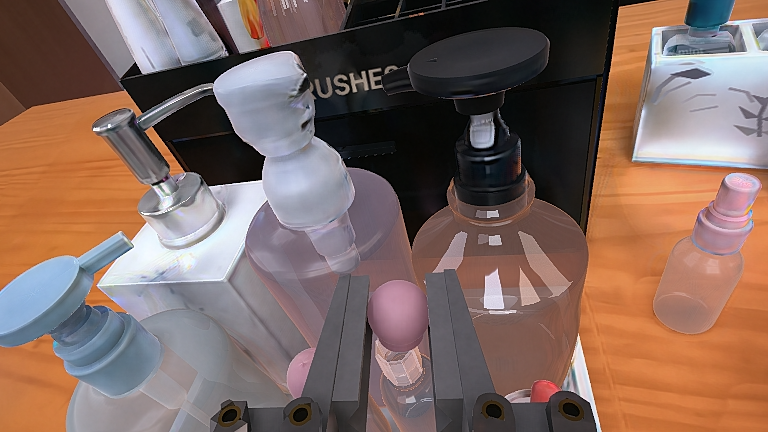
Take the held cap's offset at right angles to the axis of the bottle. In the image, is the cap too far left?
No
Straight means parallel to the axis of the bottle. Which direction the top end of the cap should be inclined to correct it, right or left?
It should be inclined to the left.
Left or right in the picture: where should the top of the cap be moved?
Left
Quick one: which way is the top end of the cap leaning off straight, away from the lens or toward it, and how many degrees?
Away from the lens, 3°
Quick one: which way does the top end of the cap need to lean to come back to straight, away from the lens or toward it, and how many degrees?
Toward the lens, 3°
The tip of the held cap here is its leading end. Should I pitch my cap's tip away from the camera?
Yes.
